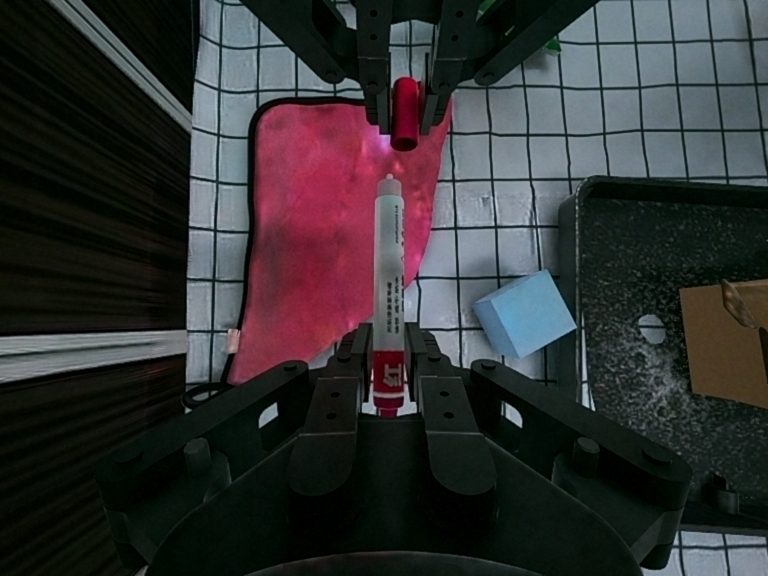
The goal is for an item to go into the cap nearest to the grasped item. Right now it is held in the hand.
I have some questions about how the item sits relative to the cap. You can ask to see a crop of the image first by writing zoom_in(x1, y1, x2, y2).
zoom_in(310, 70, 500, 260)
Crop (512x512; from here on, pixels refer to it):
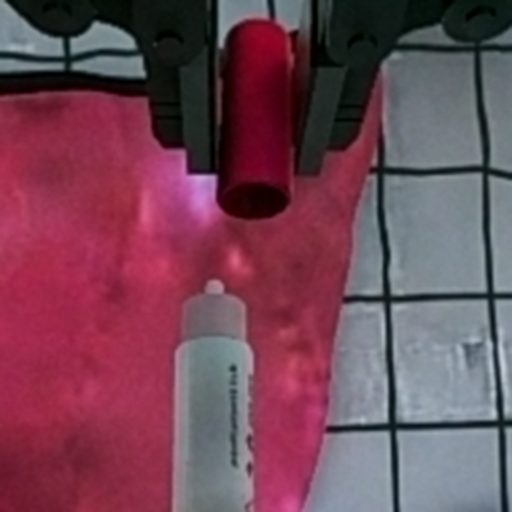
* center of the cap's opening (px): [254, 201]
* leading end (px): [214, 280]
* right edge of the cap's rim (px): [287, 201]
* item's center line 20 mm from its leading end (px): [213, 375]
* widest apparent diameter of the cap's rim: 66 px
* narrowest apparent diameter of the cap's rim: 35 px
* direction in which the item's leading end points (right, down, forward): [0.01, -0.98, 0.17]
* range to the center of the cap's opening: 19.7 cm
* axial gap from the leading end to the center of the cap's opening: 21.3 mm
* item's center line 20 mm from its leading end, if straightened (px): [212, 378]
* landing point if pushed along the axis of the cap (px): [216, 178]

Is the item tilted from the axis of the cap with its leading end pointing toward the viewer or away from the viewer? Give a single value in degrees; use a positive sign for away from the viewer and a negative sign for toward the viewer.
5

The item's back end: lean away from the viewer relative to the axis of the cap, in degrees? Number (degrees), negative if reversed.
-5

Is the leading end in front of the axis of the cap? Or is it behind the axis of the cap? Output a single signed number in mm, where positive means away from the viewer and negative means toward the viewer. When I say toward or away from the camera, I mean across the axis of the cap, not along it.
-8.6
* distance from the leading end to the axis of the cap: 11.7 mm
